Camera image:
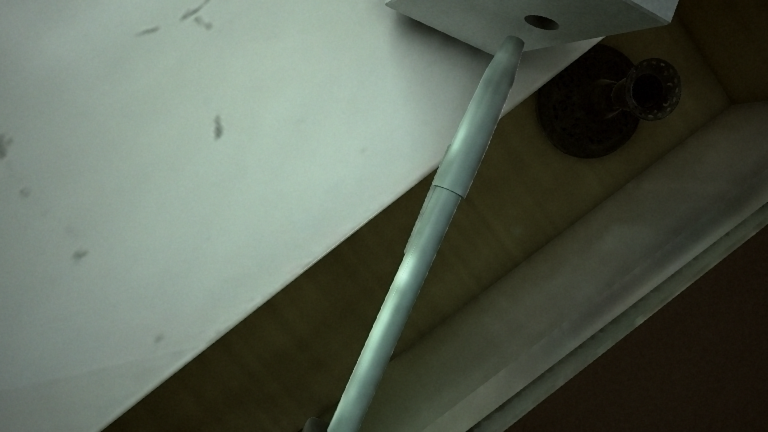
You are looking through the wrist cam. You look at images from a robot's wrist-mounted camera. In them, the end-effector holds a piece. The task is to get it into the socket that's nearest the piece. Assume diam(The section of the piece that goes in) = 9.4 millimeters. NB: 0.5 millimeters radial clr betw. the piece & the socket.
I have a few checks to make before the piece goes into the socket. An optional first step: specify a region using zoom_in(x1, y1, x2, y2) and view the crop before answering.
zoom_in(430, 0, 590, 160)
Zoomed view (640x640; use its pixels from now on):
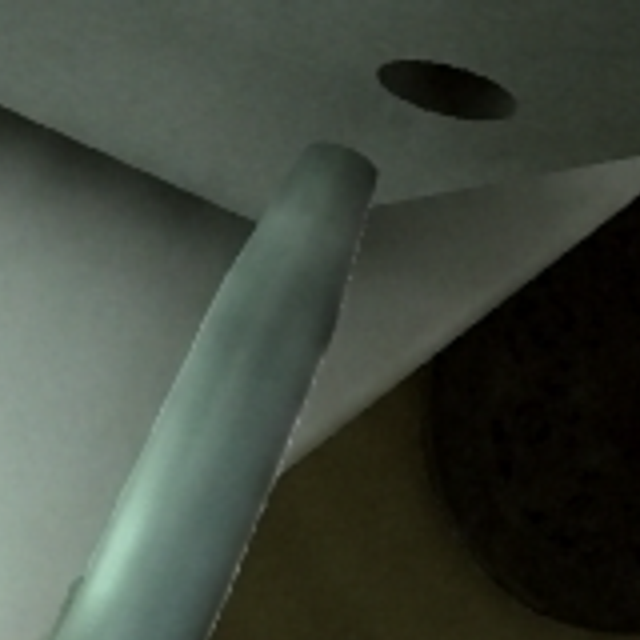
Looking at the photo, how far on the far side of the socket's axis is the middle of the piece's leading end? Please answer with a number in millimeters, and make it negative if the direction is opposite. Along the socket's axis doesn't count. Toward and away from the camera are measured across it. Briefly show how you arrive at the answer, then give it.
Leading end at (340,164), socket at (446,91)
Gap along the axis ≈ 5.0 mm
Pushed straight in, it lands at (362,100)
Its miss has a component of 31.8 px away from the camera
Scale that way ≈ 4.62 px/mm
Offset = 31.8 / 4.62 = 6.9 mm
Final answer: +6.9
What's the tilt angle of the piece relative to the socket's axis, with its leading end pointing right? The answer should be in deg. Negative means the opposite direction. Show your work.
Leading end at (340,164)
30 mm back along its center line: (184,519)
If it were straight, that would be at (211,542)
The difference has a component of 31.6 px left
At about 13.31 px/mm, that's 31.6 / 13.31 = 2.4 mm
Its tail end leans asin(2.4 / 30) = 5° that way, so its leading end points right
Final answer: +5
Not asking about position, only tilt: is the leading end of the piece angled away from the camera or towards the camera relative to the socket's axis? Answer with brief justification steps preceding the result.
If it were straight, the piece would be seen about 73° from end-on
It's seen about 65° from end-on
Its tail end leans 73 - 65 = 8° towards the camera, so its leading end points away from the camera
Final answer: Away
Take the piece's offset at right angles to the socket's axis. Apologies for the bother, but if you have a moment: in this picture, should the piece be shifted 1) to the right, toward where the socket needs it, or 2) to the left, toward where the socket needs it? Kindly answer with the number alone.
1
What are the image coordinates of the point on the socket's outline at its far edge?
(437,113)
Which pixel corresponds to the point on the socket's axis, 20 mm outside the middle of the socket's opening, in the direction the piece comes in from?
(354,357)
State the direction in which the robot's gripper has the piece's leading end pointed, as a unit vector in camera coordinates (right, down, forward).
[0.41, -0.91, 0.08]
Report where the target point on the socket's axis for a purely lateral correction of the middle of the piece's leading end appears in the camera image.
(423,157)
